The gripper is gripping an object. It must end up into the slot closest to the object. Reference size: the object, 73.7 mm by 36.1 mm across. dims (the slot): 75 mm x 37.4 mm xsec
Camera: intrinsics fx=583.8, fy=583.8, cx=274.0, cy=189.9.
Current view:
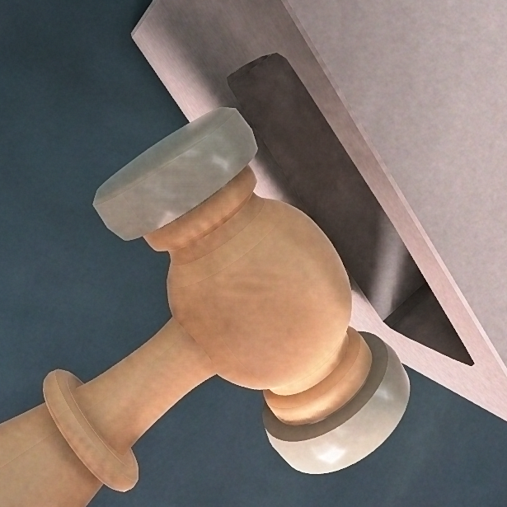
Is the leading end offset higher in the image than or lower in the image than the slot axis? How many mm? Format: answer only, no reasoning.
lower, 1.1 mm

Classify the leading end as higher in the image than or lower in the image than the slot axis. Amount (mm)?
lower, 1.1 mm

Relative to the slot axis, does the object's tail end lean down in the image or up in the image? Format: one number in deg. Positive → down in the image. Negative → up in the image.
0

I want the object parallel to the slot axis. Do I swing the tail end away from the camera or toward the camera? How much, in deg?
0°

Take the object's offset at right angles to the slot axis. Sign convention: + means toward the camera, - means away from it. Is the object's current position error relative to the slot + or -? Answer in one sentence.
The error is -.

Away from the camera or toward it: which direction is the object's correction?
Toward the camera.

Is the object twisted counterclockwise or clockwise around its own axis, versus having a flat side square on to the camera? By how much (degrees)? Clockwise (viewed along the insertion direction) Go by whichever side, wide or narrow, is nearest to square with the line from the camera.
clockwise, 22°

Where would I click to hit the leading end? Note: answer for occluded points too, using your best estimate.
[324, 238]

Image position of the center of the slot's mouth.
[344, 215]

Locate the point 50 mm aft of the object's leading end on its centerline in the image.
[133, 394]

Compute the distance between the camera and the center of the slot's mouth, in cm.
12.5 cm

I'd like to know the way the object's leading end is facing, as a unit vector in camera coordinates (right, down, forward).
[0.77, -0.58, 0.27]

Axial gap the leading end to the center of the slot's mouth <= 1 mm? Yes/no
no

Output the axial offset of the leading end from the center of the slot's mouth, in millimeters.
5.0 mm
